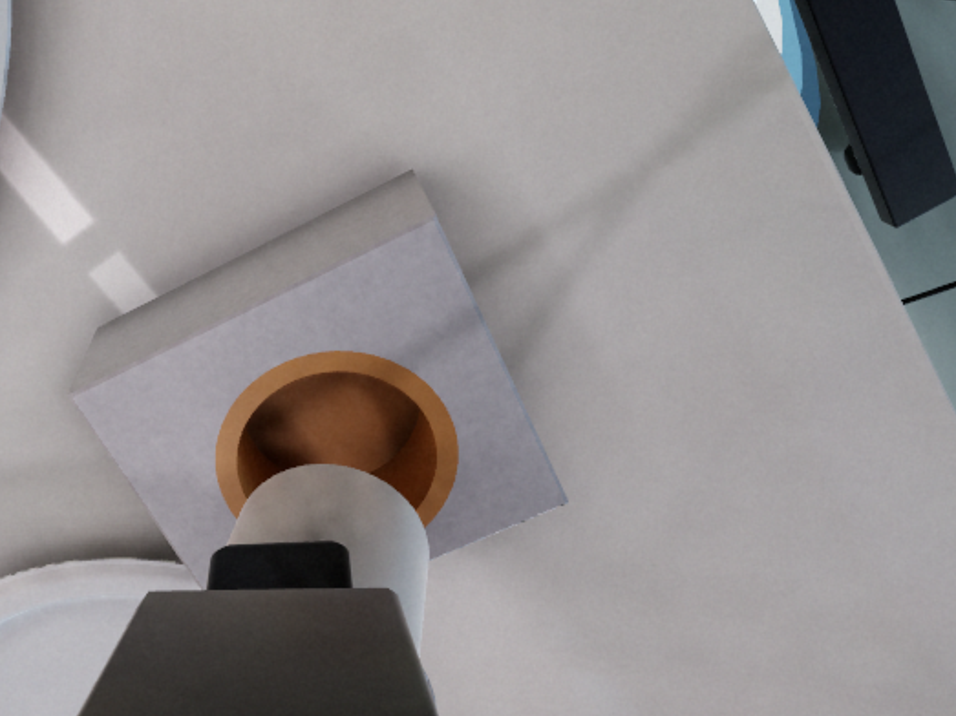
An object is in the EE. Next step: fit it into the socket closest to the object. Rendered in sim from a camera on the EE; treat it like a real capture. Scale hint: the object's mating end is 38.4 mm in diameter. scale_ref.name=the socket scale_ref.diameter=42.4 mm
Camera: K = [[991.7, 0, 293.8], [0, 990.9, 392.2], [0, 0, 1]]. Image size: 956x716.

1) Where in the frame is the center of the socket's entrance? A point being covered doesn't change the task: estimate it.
(336, 462)

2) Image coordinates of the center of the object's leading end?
(331, 545)

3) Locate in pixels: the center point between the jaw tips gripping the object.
(286, 659)

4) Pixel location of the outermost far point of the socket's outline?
(343, 545)

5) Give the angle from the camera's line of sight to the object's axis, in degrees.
35

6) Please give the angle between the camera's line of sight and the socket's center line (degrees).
30

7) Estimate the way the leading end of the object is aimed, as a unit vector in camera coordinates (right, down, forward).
[0.18, -0.43, 0.88]

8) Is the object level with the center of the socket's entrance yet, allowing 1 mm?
No

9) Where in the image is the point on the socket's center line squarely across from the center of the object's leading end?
(341, 512)

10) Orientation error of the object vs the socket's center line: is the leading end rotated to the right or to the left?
Right

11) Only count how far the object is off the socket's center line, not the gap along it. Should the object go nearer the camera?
Yes

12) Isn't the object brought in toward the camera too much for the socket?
No

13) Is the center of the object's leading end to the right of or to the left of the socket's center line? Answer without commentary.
Left

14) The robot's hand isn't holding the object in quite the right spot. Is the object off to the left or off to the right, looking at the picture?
It's off to the left.
